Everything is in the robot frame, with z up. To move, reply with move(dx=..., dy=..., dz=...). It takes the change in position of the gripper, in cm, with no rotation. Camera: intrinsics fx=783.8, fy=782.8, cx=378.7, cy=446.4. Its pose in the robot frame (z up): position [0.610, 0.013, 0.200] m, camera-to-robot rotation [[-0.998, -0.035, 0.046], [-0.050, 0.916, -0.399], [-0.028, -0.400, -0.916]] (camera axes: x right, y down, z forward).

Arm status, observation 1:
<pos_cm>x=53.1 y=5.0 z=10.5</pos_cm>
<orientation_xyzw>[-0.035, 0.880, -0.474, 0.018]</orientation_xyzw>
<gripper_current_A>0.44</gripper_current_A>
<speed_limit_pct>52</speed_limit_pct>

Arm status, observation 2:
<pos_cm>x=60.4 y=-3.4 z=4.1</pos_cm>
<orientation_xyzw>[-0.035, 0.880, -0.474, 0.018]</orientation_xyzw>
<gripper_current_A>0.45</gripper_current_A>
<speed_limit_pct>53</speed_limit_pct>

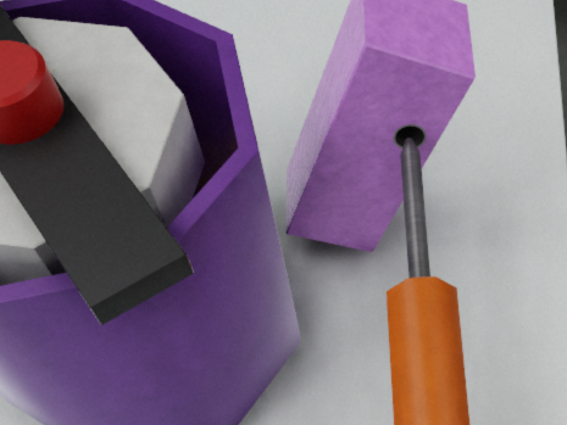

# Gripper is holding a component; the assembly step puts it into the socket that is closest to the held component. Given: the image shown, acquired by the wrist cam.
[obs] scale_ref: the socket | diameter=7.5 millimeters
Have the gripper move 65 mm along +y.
move(dx=0.0, dy=6.5, dz=0.0)
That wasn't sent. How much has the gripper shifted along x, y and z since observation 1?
x=7.3 y=-8.4 z=-6.4
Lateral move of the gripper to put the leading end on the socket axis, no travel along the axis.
move(dx=0.0, dy=0.0, dz=-0.3)
